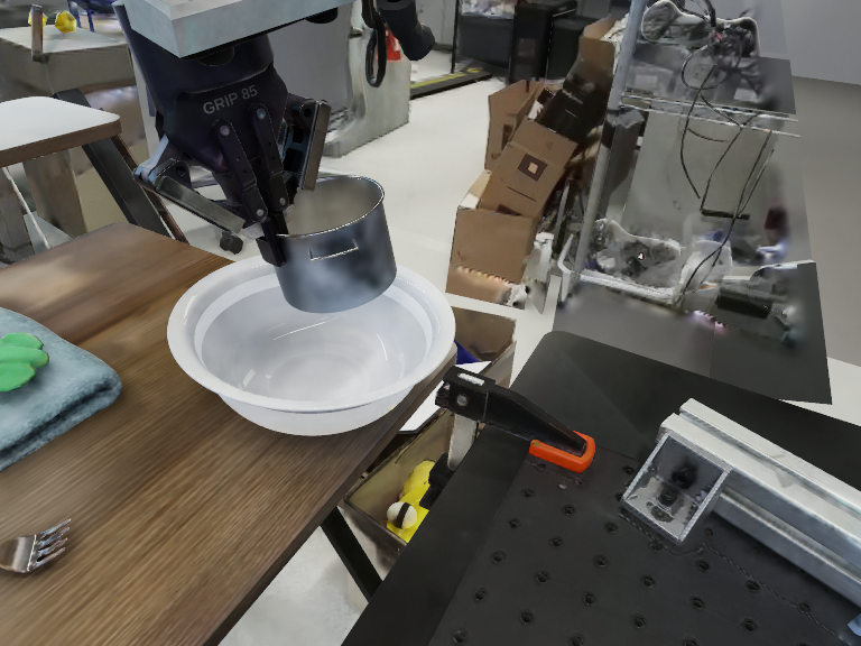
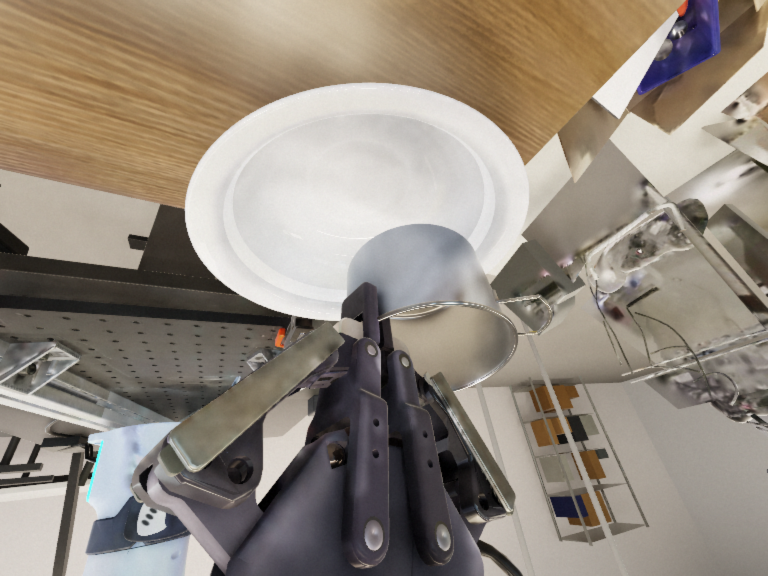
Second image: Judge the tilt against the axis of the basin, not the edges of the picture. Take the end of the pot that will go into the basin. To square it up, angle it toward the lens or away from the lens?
Toward the lens
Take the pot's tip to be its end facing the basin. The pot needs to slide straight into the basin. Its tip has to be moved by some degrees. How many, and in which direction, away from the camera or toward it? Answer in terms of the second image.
13 degrees, toward the camera.
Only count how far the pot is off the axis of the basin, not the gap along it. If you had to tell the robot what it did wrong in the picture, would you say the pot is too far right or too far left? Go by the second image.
I'd say it's too far right.
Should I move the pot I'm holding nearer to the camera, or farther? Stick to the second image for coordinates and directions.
I should move it nearer.
